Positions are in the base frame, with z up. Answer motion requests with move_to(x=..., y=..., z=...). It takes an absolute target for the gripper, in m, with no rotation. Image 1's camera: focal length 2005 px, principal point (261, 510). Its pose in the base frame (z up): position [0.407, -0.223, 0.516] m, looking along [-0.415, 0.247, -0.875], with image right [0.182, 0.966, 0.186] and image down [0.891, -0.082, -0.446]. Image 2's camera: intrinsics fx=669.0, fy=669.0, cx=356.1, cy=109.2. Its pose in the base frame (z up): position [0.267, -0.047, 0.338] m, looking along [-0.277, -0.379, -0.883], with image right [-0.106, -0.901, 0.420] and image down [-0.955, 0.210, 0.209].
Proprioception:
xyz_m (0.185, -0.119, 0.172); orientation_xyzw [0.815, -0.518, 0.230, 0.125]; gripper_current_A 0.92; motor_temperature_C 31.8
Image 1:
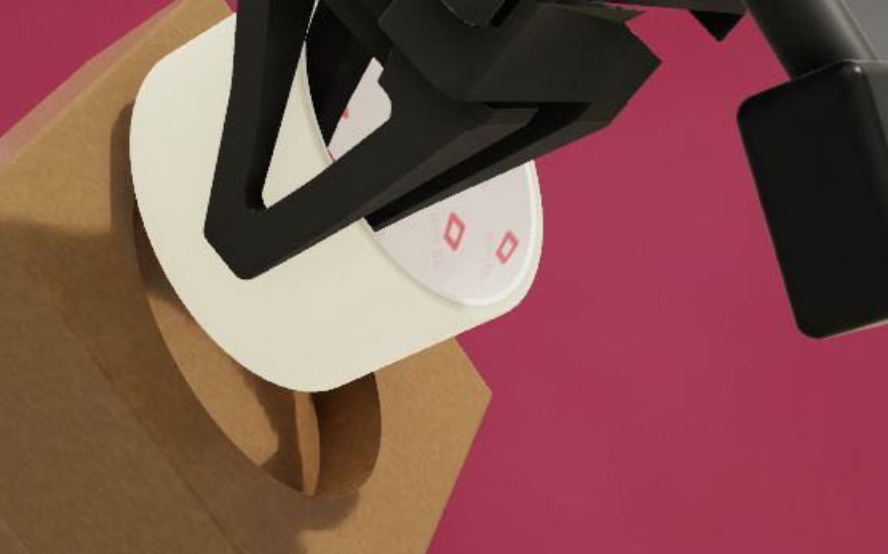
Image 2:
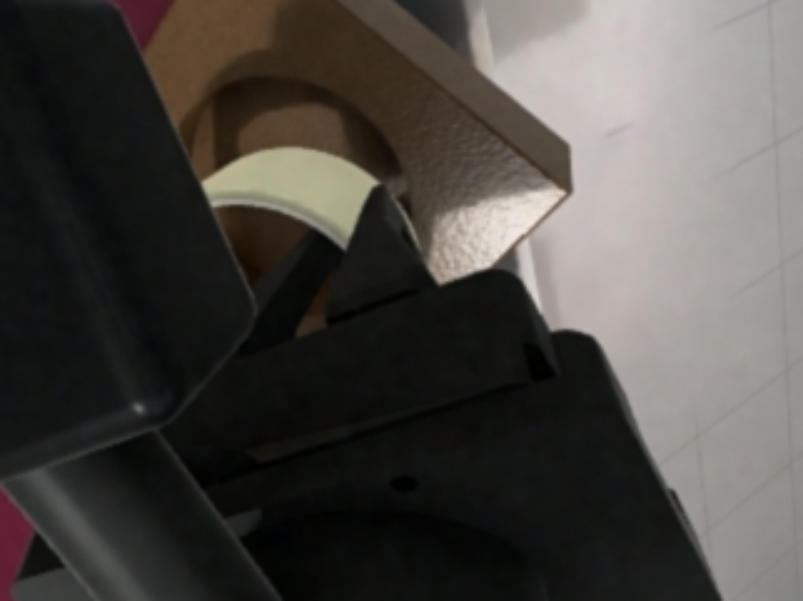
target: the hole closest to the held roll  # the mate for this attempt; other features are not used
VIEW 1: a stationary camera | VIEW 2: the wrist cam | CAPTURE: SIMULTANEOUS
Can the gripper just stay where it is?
move_to(x=0.185, y=-0.119, z=0.172)

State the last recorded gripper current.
0.92 A

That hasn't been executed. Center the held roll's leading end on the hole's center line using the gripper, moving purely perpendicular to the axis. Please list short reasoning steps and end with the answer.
Now at (0.185, -0.119, 0.172)
Move by (0.021, 0.005, -0.004)
x: 0.185 + 0.021 = 0.206
y: -0.119 + 0.005 = -0.114
z: 0.172 - 0.004 = 0.168
Final answer: move_to(x=0.206, y=-0.114, z=0.168)
